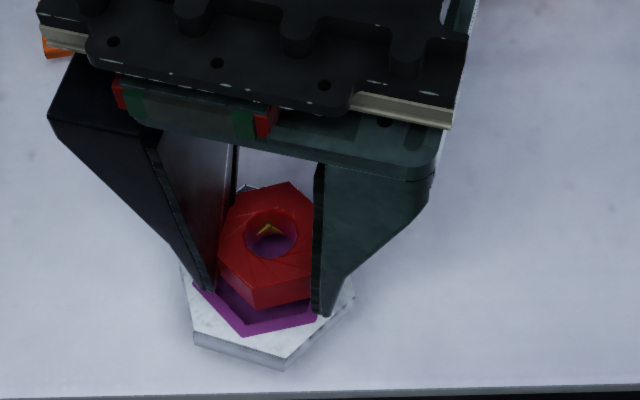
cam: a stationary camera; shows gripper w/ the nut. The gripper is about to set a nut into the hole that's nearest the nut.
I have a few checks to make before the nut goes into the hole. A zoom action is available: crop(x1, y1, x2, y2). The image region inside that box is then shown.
crop(150, 130, 420, 400)
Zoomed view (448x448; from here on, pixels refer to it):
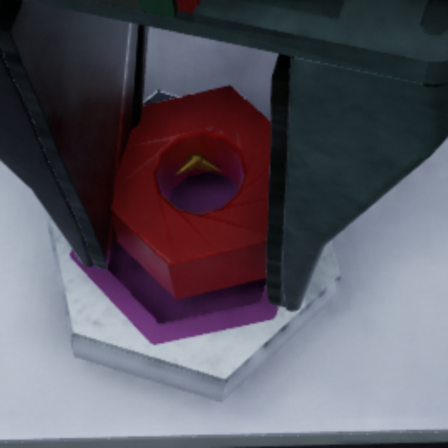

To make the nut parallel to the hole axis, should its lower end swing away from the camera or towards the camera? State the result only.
away

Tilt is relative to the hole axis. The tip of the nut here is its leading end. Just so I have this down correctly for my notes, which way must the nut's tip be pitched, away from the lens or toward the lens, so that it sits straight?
Away

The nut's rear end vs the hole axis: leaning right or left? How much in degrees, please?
left, 7°

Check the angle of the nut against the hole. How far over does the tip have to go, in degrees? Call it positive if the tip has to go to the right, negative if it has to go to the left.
-7°

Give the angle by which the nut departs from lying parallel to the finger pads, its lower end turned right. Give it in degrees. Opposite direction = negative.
0

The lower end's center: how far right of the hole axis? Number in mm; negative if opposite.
2.3

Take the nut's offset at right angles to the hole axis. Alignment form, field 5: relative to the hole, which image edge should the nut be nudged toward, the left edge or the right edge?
Left edge

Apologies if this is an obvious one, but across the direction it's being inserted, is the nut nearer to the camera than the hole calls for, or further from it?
further

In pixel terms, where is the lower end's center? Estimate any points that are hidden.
x=207, y=210

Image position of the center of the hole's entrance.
x=190, y=230

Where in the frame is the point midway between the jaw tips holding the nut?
x=203, y=207

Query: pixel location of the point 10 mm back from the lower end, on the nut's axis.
x=201, y=183

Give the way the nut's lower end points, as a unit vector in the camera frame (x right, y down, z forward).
[0.04, 0.48, 0.88]

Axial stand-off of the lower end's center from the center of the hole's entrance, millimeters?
5.5 mm

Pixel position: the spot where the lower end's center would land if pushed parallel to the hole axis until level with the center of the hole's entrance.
x=205, y=221

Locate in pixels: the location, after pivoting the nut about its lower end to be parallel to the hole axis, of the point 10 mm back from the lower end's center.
x=209, y=190

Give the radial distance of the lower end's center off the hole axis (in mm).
3.0 mm
